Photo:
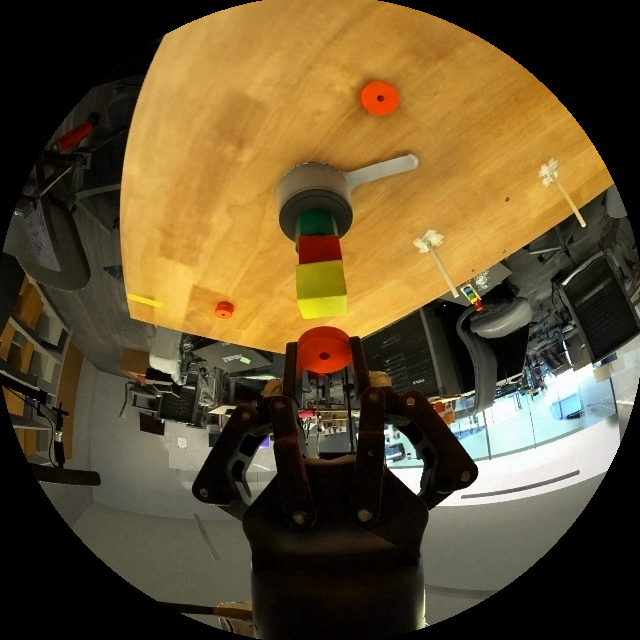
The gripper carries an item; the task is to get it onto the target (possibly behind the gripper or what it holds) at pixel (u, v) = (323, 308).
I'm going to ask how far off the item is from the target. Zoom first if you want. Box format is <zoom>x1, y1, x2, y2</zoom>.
<zoom>260, 270, 360, 370</zoom>
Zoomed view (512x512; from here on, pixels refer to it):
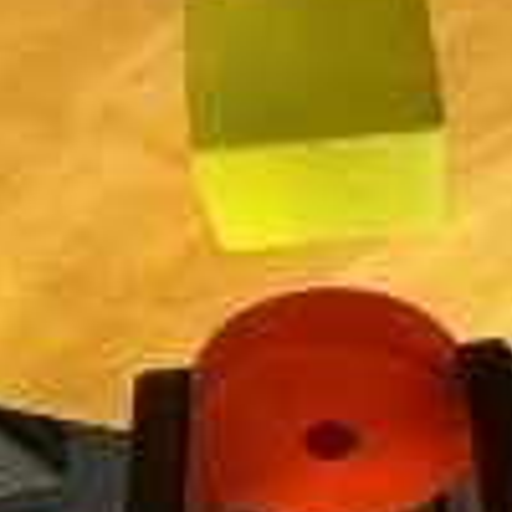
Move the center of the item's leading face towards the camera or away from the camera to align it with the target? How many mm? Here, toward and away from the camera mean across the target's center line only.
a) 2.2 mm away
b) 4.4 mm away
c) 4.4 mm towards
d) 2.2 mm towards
d
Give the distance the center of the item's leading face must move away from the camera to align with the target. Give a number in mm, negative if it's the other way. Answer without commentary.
-2.2
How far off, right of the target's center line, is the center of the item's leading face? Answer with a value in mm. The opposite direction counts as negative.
-1.7
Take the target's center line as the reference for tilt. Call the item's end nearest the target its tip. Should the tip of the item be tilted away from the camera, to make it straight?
No
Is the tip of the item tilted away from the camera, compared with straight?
Yes
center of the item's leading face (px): x=328, y=385
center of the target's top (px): x=325, y=196
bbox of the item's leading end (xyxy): [189, 281, 466, 472]
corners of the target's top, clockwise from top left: x=186, y=156, x=447, y=127, x=446, y=232, x=221, y=256
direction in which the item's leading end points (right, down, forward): [-0.03, -0.65, 0.76]
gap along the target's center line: 27.3 mm
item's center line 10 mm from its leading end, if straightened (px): x=334, y=457
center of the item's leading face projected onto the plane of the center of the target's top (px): x=313, y=205
